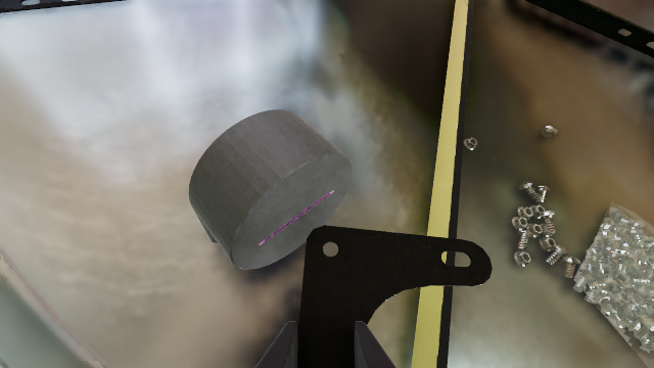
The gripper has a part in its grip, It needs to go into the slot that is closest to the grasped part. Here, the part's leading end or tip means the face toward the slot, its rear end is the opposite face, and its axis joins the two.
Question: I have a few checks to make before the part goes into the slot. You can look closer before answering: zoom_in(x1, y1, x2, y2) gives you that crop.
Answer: zoom_in(180, 68, 480, 368)
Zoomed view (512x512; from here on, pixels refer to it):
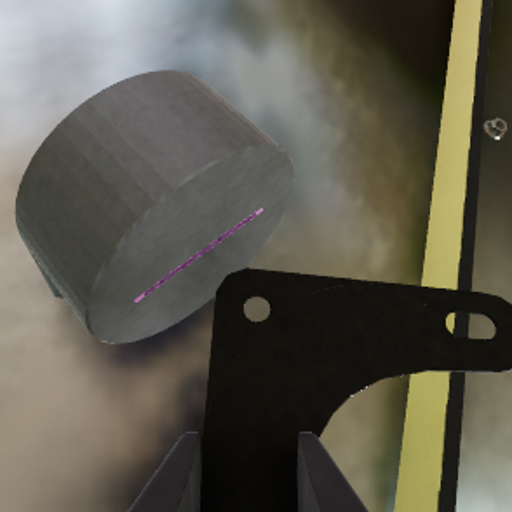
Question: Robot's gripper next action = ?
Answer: It's lined up and straight, so guide it straight in.
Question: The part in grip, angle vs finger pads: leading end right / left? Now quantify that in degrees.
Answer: 41° left
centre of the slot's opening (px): (203, 251)
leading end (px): (227, 275)
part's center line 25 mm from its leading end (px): (295, 352)
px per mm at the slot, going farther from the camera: 1.5
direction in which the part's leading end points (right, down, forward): [-0.65, -0.64, 0.40]
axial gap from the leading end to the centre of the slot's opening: 0.93 cm
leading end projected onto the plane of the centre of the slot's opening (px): (203, 250)
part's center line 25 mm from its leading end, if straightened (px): (297, 350)
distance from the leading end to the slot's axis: 0.06 cm
